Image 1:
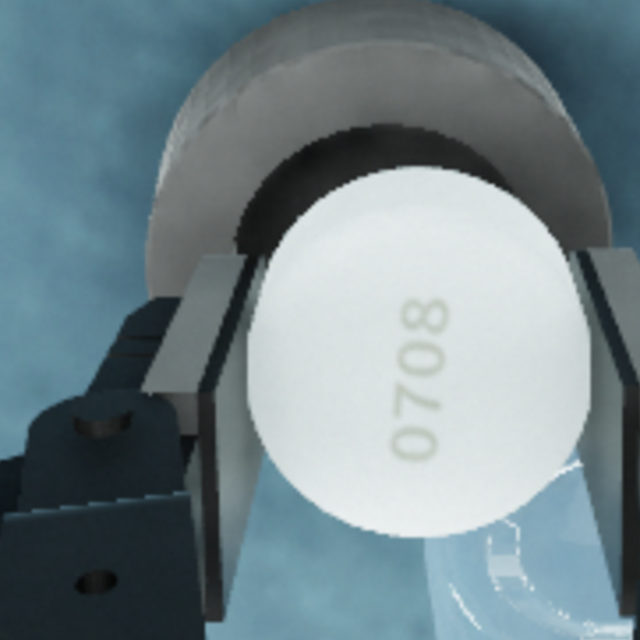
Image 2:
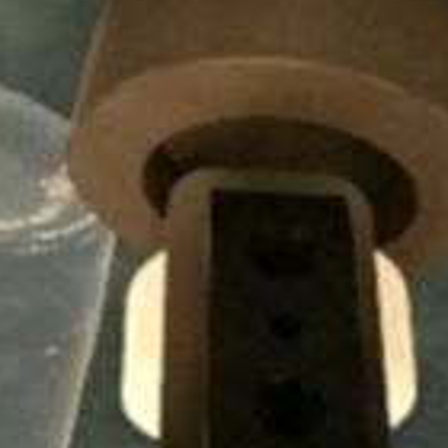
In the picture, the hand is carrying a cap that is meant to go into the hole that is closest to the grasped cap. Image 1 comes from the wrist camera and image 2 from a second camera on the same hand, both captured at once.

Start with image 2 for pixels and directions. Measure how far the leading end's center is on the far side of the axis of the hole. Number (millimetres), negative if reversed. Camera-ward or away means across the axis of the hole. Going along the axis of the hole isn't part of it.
3.1
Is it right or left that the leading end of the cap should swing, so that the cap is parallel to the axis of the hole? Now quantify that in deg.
right, 7°
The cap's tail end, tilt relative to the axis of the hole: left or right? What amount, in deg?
right, 7°
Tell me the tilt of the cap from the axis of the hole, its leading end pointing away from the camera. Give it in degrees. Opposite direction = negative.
5
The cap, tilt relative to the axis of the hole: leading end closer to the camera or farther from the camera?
farther
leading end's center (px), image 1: x=418, y=315
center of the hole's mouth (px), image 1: x=382, y=265
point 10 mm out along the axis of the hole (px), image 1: x=389, y=305
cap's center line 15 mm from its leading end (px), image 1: x=419, y=374
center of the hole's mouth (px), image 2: x=278, y=197
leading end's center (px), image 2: x=267, y=295
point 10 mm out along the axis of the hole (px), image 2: x=271, y=264
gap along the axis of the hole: 13.0 mm
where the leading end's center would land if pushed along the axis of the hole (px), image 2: x=277, y=209
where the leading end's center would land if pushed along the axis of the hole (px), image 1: x=407, y=262
